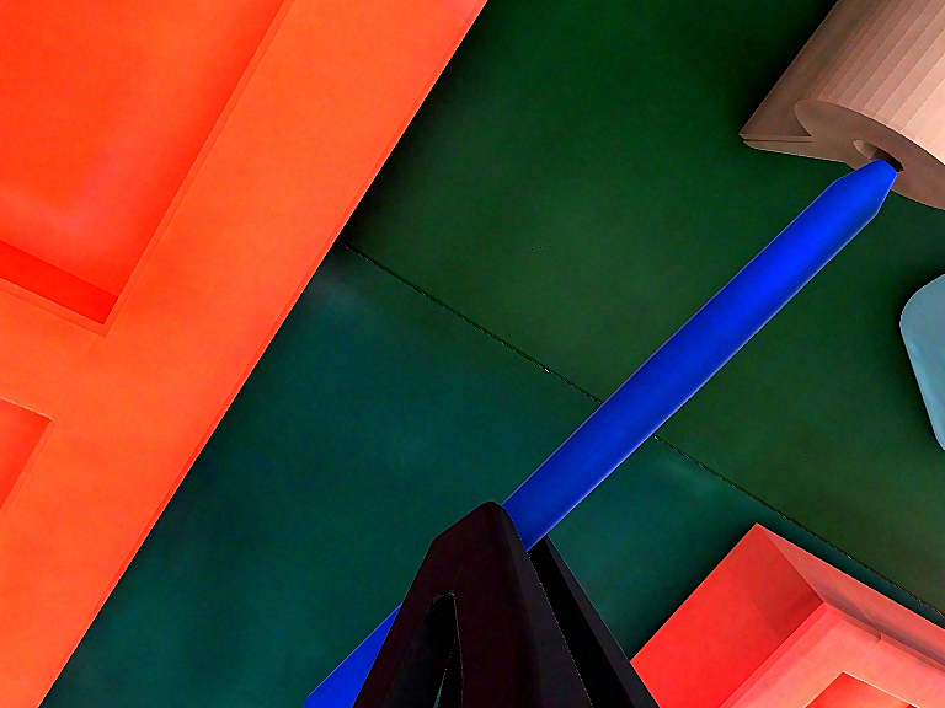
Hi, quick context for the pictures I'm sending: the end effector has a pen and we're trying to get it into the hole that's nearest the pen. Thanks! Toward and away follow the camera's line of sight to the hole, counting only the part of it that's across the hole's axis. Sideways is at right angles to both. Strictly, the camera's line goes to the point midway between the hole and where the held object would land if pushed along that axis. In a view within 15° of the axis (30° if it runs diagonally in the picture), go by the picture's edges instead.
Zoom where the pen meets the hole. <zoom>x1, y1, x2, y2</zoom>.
<zoom>615, 60, 945, 390</zoom>
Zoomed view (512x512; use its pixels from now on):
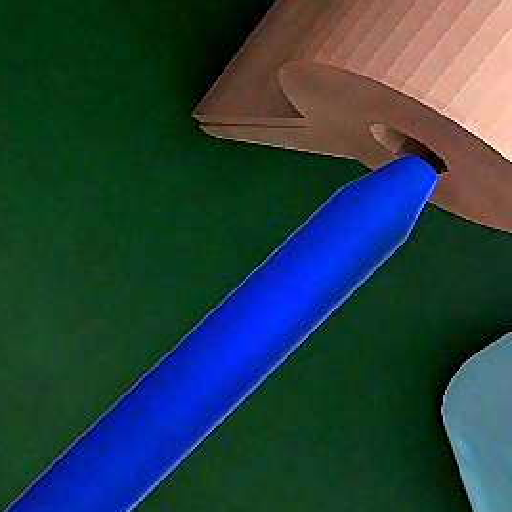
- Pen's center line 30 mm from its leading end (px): (145, 433)

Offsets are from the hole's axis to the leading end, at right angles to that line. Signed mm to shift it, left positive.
1.7 mm

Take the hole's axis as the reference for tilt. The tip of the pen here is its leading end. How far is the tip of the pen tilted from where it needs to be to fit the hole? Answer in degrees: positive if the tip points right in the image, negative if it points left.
+7°

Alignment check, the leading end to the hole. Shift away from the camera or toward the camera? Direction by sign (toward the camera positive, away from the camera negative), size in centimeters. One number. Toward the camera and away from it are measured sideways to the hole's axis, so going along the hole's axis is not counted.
-0.92

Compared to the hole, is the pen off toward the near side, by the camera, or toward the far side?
Toward the near side, 9.2 mm.
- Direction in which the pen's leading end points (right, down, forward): [0.64, -0.71, -0.28]
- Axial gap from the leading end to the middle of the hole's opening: 0.29 cm
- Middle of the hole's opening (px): (408, 149)
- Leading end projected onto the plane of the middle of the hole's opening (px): (447, 134)
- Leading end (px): (421, 165)
